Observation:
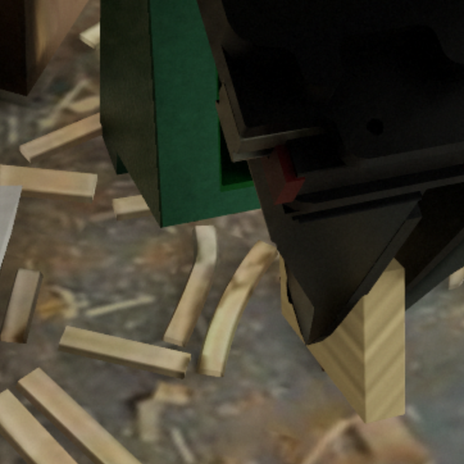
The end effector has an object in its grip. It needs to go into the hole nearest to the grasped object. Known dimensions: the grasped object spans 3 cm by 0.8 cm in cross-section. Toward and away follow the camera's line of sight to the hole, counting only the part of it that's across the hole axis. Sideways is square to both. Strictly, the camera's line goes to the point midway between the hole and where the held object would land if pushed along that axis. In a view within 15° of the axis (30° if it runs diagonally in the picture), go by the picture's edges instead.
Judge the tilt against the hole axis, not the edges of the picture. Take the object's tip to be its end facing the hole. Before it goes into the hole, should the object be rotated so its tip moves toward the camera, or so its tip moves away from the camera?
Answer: It should be rotated so its tip moves toward the camera.

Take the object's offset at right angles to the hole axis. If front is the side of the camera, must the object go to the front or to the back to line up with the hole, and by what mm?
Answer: To the front, 18.2 mm.

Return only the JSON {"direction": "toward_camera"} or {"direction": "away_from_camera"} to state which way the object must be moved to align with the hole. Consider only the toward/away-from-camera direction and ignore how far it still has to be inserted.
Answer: {"direction": "toward_camera"}

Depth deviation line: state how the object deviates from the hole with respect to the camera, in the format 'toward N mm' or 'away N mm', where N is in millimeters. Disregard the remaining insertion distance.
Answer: away 18.2 mm
